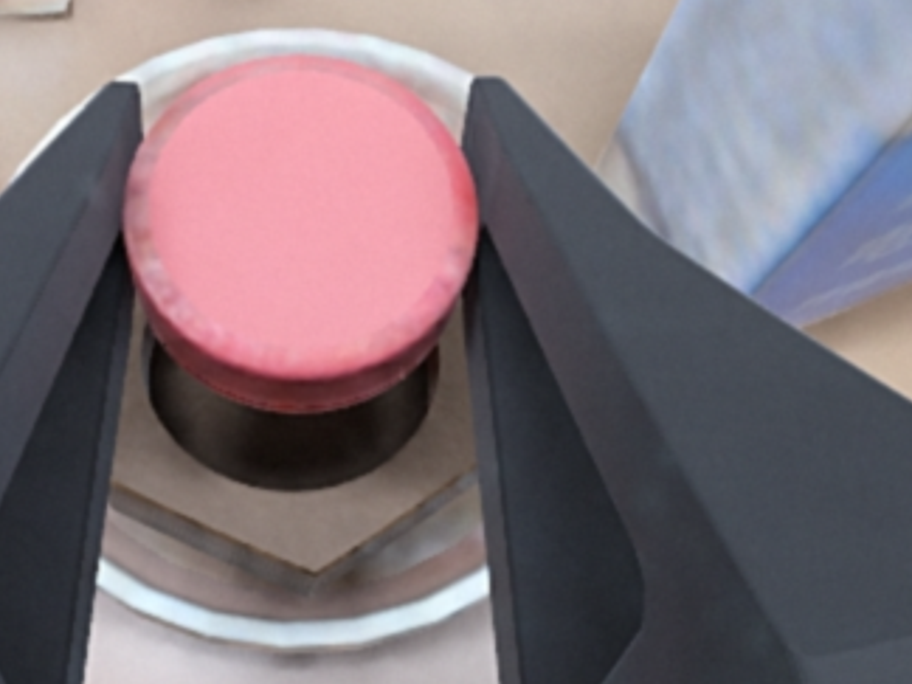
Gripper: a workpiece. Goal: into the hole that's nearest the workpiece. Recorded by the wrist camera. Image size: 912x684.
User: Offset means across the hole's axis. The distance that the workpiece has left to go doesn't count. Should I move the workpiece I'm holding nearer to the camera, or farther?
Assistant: I should move it nearer.
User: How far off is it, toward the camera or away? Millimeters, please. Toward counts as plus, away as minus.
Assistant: -1.6 mm
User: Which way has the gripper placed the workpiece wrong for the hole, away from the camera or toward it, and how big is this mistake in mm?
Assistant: Away from the camera, 1.6 mm.
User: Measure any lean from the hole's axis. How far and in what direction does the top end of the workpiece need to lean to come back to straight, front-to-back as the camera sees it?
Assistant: 6° away from the camera
